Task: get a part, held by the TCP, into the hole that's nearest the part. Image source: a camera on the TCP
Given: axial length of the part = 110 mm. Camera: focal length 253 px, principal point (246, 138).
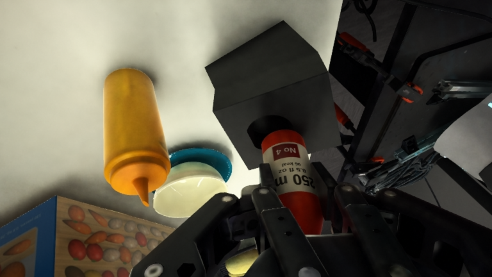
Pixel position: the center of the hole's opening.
(270, 133)

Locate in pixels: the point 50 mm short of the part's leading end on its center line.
(293, 200)

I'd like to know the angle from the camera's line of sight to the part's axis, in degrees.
48°

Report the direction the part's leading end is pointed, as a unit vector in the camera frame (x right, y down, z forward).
[-0.05, -0.72, 0.69]

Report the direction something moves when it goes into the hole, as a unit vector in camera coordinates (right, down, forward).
[-0.03, -0.69, 0.72]

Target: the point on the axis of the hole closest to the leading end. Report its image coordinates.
(270, 136)

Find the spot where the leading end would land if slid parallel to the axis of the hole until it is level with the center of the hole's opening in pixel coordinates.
(281, 139)

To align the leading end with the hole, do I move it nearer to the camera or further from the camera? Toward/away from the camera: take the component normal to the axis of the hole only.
Nearer

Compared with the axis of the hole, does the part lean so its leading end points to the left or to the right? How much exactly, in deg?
Left, 1°

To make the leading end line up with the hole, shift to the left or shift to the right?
Left

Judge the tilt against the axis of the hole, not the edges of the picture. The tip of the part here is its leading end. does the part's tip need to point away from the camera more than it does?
yes

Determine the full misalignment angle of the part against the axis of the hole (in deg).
3°
